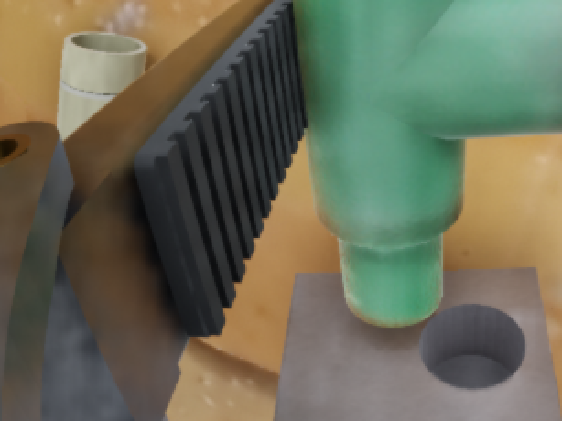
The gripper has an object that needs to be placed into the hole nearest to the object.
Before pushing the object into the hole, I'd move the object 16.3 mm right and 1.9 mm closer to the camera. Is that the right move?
Not yet. Tilt the object's back end 4.1 deg closer to the camera, pivoting on its leading end. Then make that move, and slide it straight in.
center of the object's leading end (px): [393, 293]
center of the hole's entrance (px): [472, 344]
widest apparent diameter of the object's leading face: 97 px
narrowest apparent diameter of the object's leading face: 69 px
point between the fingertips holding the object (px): [457, 25]
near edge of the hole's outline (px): [475, 389]
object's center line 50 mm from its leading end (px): [380, 71]
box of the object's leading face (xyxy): [345, 260, 442, 329]
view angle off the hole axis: 35.8 deg
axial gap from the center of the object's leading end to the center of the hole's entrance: 16.2 mm
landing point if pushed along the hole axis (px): [398, 339]
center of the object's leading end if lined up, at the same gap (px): [474, 298]
